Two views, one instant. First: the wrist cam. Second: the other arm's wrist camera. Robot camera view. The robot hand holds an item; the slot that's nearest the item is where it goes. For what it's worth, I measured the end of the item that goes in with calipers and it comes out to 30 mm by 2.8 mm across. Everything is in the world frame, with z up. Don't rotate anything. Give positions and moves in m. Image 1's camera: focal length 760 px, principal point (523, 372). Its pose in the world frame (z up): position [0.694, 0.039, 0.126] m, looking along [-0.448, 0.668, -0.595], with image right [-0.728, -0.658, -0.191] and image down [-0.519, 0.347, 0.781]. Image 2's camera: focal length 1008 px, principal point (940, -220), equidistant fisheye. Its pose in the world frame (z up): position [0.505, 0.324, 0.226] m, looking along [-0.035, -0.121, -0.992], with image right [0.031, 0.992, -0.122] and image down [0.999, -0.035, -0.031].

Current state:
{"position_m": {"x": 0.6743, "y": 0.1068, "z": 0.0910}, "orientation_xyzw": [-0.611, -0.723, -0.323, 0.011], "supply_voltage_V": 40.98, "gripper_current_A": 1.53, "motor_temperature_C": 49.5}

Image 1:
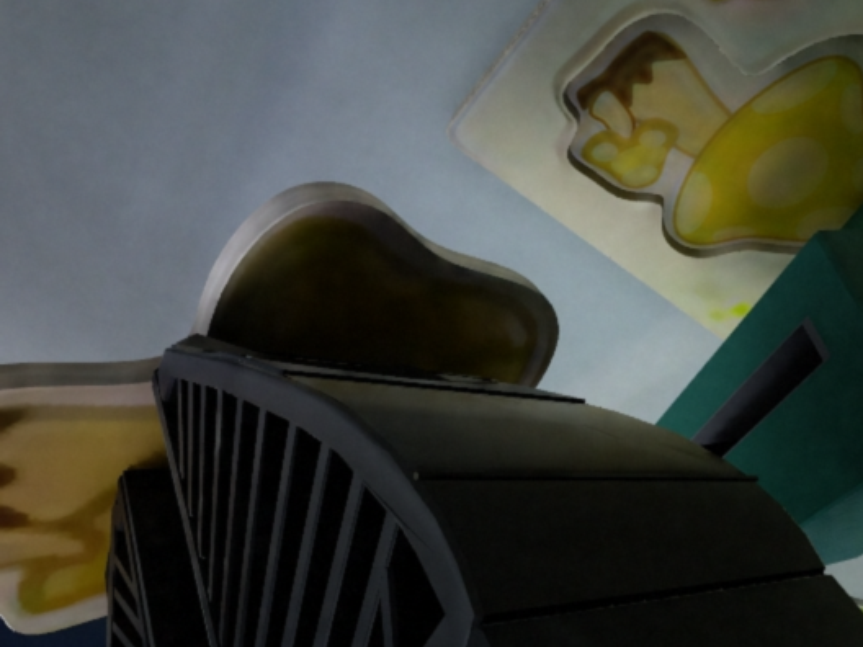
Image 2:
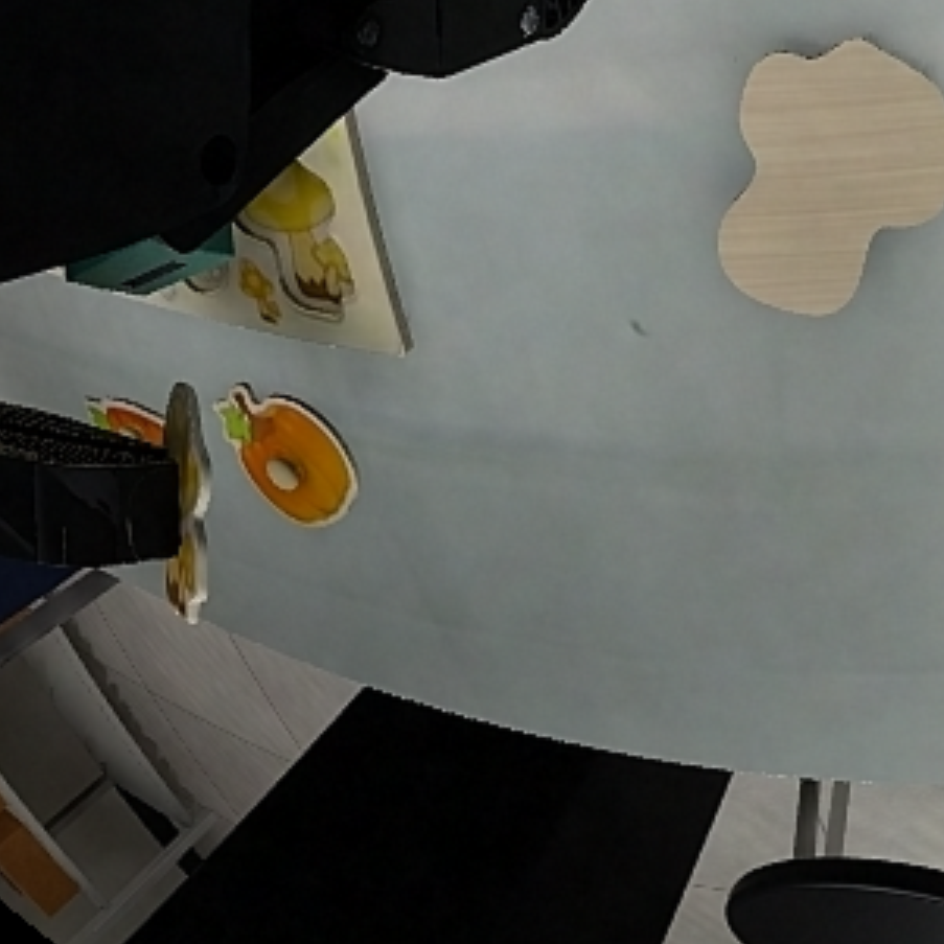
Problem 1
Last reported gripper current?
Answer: 1.53 A
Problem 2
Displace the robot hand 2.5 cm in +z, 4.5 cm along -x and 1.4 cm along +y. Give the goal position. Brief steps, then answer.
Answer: Now at {"x": 0.6743, "y": 0.1068, "z": 0.0910}
Move by {"x": -0.0450, "y": 0.0140, "z": 0.0250}
x: 0.6743 - 0.0450 = 0.6293
y: 0.1068 + 0.0140 = 0.1208
z: 0.0910 + 0.0250 = 0.1160
Final answer: {"x": 0.6293, "y": 0.1208, "z": 0.1160}
